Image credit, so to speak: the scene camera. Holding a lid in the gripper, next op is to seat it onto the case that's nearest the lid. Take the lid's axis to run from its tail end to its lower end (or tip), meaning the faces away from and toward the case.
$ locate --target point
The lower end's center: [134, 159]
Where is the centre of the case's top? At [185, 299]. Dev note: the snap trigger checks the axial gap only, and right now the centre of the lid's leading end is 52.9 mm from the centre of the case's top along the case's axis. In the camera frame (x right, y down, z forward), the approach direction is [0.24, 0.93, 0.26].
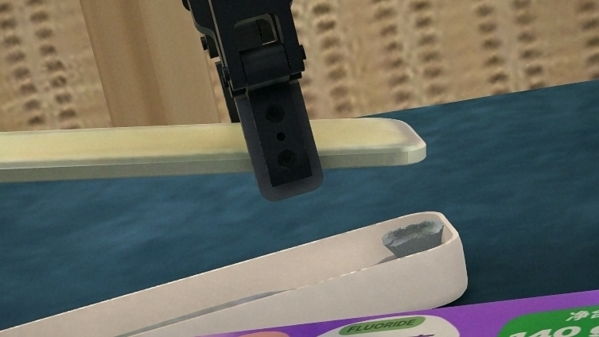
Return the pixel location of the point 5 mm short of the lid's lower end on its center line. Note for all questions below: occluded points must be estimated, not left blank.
[134, 145]

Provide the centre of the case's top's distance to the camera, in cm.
87.2 cm

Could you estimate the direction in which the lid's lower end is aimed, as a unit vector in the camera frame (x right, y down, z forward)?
[0.01, 0.97, 0.23]

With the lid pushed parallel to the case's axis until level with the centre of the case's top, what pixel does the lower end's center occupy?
[174, 300]

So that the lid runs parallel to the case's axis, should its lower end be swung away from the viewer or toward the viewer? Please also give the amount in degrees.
0°

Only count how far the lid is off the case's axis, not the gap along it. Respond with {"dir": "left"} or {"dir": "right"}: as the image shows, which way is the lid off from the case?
{"dir": "left"}

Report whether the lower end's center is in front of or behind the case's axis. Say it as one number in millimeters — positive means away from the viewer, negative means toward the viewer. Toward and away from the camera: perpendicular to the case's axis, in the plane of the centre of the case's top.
2.3

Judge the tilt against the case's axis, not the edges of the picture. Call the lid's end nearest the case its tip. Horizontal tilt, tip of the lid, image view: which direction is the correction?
Right

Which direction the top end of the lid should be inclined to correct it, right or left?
It should be inclined to the left.

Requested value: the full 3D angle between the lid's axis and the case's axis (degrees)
14°
